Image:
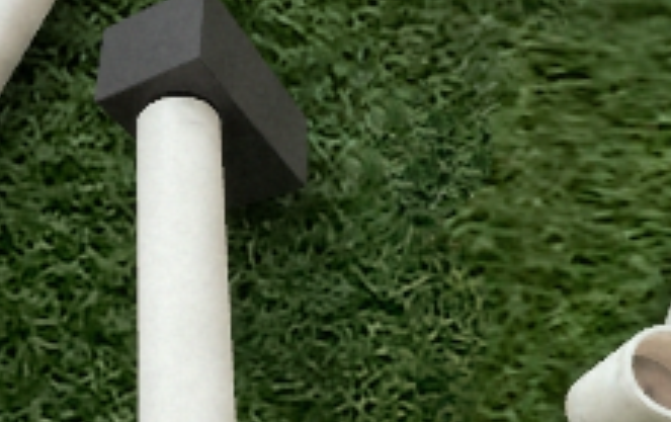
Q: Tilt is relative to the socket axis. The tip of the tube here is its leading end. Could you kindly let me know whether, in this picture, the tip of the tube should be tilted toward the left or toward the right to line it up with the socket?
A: The tip should be tilted toward the right.

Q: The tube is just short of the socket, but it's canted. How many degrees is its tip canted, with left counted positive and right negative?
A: +5.7°

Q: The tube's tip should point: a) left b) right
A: b

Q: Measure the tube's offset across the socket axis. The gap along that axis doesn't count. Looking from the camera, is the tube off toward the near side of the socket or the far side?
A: Near side
